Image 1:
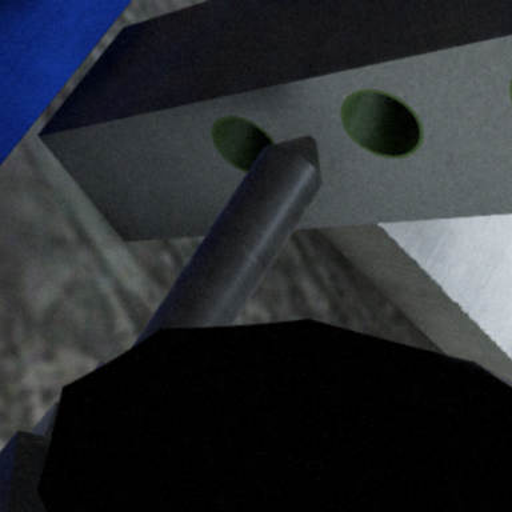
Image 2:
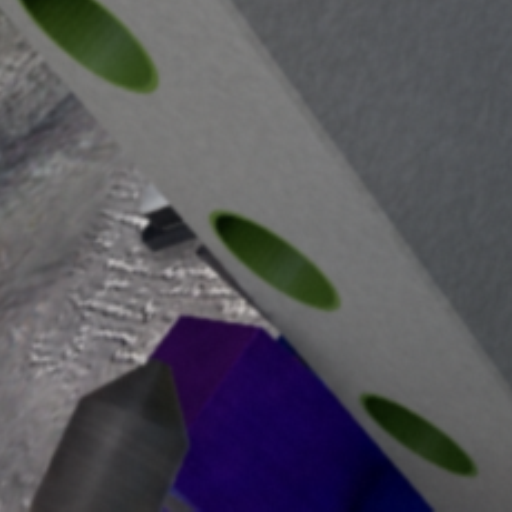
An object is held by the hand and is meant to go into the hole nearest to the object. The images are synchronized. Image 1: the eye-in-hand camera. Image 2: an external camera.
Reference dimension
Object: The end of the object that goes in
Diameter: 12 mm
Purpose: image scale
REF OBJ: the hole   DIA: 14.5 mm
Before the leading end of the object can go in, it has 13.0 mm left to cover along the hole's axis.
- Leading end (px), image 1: [311, 139]
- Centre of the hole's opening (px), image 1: [381, 125]
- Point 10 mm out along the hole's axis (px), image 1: [358, 163]
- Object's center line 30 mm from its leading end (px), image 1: [219, 279]
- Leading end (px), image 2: [161, 362]
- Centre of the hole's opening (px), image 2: [274, 261]
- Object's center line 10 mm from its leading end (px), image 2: [119, 456]
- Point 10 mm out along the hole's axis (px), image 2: [215, 342]
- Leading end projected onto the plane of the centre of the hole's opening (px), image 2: [235, 262]
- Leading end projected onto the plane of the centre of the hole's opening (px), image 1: [342, 89]
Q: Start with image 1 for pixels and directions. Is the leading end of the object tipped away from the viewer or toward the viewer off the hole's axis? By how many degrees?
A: Toward, 13°
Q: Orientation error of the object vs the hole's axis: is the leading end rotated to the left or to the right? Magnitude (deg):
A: Right, 1°
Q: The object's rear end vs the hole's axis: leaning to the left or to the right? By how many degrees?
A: Left, 1°
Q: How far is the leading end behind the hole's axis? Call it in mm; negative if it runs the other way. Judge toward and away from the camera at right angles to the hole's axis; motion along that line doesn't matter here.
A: -2.6
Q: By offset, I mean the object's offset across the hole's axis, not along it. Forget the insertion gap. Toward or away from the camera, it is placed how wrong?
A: Too much toward the camera
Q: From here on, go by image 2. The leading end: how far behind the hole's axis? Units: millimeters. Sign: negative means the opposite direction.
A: 9.1
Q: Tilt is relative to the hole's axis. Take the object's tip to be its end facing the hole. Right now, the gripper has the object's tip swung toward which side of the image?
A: Left
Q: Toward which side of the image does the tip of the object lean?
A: Left
